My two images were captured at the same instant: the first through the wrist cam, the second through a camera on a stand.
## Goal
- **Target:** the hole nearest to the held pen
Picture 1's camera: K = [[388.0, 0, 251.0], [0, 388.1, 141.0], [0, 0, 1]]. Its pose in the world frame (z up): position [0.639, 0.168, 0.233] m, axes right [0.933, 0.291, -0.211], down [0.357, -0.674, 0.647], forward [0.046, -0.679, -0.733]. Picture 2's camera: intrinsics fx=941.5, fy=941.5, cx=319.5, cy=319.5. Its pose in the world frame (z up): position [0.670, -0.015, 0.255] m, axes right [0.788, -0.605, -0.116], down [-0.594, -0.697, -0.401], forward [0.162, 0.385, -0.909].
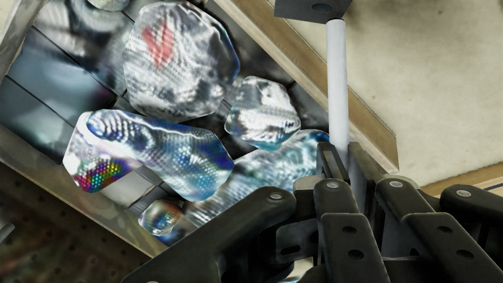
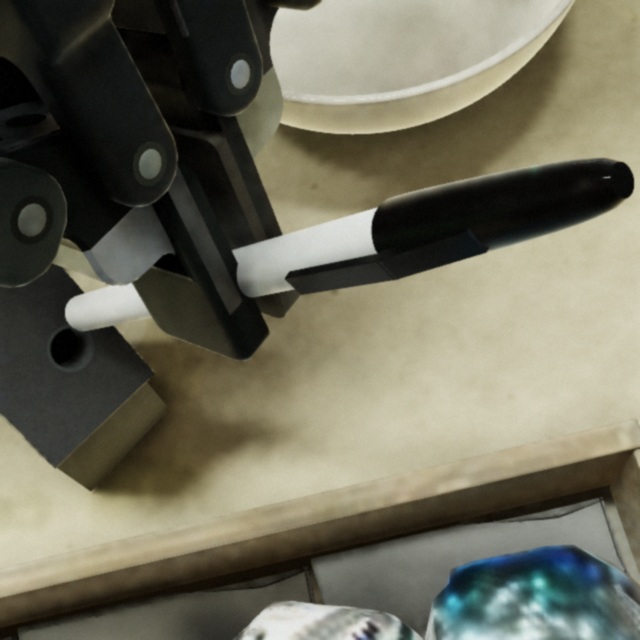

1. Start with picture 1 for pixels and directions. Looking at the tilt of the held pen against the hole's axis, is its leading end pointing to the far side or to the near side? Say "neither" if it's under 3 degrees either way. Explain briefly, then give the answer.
If it were straight, the held pen would be seen about 68° from end-on
It's seen about 68° from end-on
Its tail end leans 68 - 68 = 0°
Answer: neither
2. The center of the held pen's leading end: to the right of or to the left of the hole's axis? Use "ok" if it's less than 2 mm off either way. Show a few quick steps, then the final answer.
Leading end at [335, 20], hole at [321, 7]
Gap along the axis ≈ 7.4 mm
Pushed straight in, it lands at [337, 4]
Its miss has a component of 15.2 px right
Scale that way ≈ 2.31 px/mm
Offset = 15.2 / 2.31 = 6.6 mm
Answer: Right
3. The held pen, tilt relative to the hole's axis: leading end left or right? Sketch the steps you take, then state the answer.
Leading end at [335, 20]
50 mm back along its center line: [339, 136]
If it were straight, that would be at [318, 135]
The difference has a component of 20.3 px right
At about 2.43 px/mm, that's 20.3 / 2.43 = 8.4 mm
Its tail end leans asin(8.4 / 50) = 10° that way, so its leading end points left
Answer: Left
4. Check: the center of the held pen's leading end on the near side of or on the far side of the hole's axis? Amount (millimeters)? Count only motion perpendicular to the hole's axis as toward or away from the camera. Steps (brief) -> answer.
Picture 1: leading end at [335, 20], hole at [321, 7]
Picture 2: leading end at [80, 313], hole at [70, 348]
Let g be the gap along the axis, d the offset away from picture 1's camera, and s the offset to the right in picture 1
s ≈ 6.6 mm
In picture 1 it looks 4.6 mm out along the axis: 0.92 g + 0.4 d - 0.01 s = 4.6
In picture 2 it looks -0.6 mm out along the axis: 0.26 g + 0.9 d + 0.34 s = -0.6
Solving: g = 7.4 mm, d = -5.3 mm
Answer: Near side, 5.3 mm
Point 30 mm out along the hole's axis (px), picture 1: [312, 73]
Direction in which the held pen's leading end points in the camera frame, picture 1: [-0.01, -0.99, 0.10]
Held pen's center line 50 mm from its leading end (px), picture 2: [178, 289]
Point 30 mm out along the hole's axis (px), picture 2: [108, 360]
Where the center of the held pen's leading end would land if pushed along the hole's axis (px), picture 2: [72, 311]
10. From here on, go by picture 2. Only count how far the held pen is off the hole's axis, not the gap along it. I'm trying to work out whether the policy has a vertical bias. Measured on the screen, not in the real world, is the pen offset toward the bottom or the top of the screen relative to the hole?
Top
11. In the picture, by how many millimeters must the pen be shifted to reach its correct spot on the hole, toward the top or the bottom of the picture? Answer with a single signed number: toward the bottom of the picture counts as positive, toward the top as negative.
+8.4 mm
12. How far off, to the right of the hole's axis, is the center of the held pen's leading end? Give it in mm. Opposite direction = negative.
0.5
